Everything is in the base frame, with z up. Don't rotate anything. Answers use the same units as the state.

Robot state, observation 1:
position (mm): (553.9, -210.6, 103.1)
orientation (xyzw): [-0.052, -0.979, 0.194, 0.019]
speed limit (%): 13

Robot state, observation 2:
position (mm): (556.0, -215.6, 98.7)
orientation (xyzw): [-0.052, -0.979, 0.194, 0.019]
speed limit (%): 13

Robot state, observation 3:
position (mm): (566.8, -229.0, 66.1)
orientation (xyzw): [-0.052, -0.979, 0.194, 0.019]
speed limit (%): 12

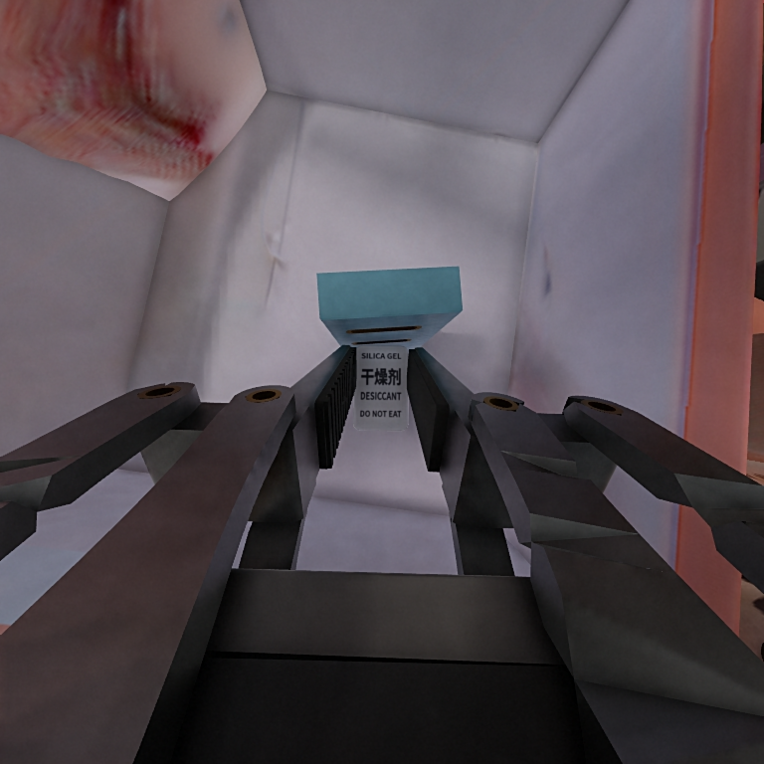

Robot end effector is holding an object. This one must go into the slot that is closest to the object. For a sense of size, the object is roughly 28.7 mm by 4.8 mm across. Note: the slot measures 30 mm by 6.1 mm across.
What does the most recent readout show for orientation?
[-0.052, -0.979, 0.194, 0.019]
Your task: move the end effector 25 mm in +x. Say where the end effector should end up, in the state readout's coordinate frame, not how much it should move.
(591.8, -229.0, 66.1)
